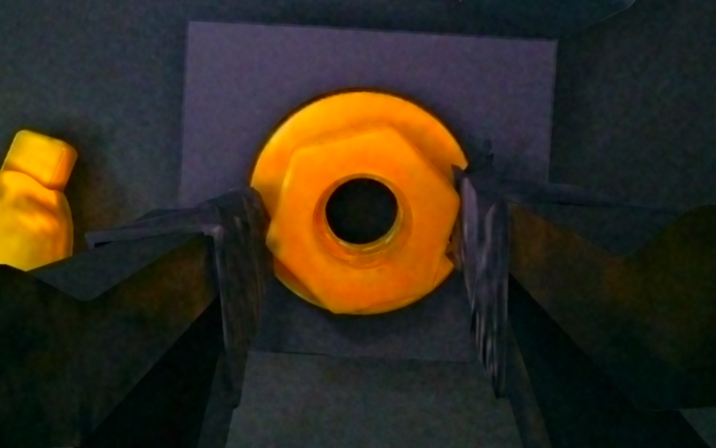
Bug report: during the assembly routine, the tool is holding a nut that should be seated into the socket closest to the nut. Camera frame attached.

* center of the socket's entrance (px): (360, 200)
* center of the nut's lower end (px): (361, 204)
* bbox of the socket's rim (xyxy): [247, 87, 473, 312]
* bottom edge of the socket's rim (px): (360, 312)
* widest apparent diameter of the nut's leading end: 225 px
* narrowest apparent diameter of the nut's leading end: 219 px
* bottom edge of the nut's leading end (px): (361, 312)
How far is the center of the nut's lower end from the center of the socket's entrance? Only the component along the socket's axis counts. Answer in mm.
Hard to tell when looking along the axis: roughly 1 to 14 mm. A look from the side would settle it.
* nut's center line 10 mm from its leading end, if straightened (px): (362, 210)
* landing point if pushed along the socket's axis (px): (360, 201)
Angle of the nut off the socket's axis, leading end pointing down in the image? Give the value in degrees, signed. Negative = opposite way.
-7
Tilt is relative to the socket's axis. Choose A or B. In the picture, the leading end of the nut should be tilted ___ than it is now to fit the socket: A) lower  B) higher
A
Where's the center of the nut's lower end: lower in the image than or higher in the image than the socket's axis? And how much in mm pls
0.2 mm lower
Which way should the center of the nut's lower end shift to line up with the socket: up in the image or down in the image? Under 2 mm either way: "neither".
neither
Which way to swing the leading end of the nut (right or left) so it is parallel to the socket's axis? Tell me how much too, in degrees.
0°
